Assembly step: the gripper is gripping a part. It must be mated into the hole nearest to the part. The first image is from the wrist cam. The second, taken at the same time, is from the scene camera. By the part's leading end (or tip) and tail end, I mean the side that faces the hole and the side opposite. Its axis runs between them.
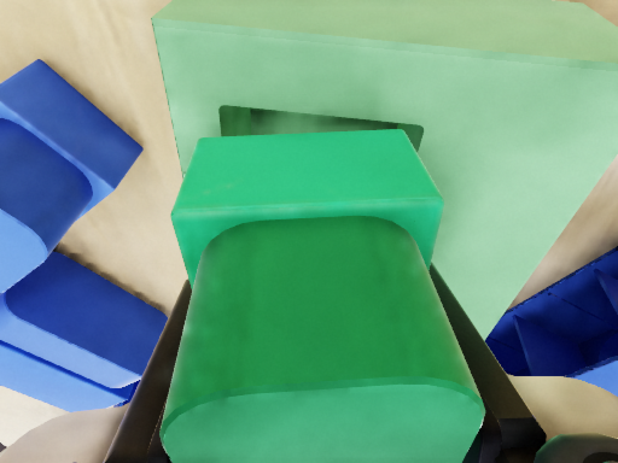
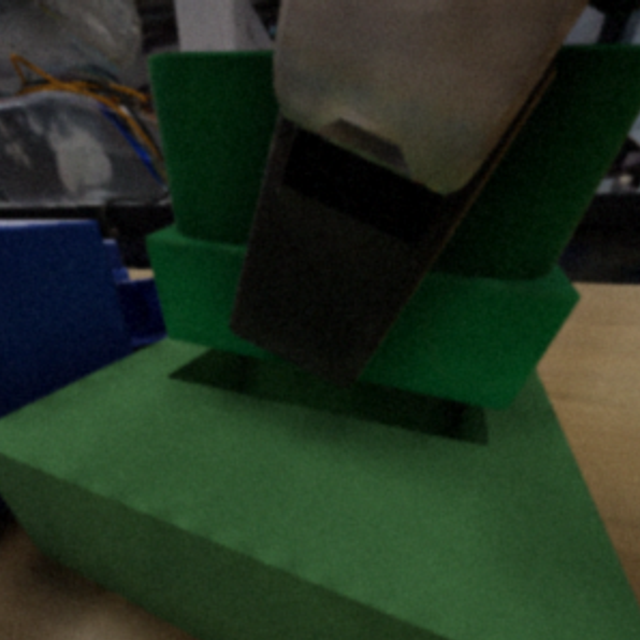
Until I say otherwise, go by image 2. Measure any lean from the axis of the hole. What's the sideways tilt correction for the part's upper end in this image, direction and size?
Left, 4°

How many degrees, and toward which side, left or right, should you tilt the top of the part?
4 degrees, left

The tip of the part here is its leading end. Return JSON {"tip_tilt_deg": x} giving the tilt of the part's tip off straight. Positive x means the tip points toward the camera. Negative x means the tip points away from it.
{"tip_tilt_deg": -10}

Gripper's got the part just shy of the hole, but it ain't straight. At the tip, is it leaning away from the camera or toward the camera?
Away

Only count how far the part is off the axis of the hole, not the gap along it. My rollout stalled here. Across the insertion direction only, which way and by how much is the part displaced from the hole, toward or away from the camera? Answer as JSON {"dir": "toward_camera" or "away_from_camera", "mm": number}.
{"dir": "toward_camera", "mm": 0.9}

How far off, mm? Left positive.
-1.8 mm

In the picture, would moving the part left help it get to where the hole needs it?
Yes

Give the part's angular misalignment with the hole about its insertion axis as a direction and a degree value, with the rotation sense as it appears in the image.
anticlockwise 5 deg
